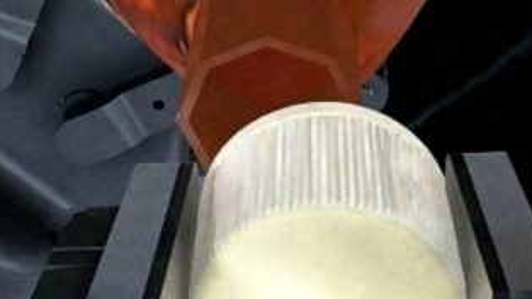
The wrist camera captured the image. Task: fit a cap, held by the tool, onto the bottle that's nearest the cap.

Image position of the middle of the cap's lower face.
(326, 214)

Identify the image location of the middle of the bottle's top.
(270, 118)

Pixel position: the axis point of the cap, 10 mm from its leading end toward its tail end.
(327, 256)

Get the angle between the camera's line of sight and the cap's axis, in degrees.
28.5

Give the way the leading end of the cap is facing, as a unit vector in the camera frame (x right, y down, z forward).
[-0.05, -0.28, 0.96]

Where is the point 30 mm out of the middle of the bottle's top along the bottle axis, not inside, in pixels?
(265, 259)

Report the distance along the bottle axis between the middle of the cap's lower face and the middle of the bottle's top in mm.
17 mm

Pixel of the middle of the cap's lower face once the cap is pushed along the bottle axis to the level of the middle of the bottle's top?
(324, 139)

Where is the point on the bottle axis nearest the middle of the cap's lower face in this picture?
(267, 192)

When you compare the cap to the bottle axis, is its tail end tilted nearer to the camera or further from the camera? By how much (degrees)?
6.8 deg nearer

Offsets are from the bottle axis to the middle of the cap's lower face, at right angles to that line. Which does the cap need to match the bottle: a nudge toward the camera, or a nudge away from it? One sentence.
It needs a nudge toward the camera.

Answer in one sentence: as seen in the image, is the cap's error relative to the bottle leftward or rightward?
Its error is rightward.

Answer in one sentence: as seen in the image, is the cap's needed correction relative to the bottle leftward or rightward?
Its needed correction is leftward.

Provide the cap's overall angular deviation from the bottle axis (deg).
6.8
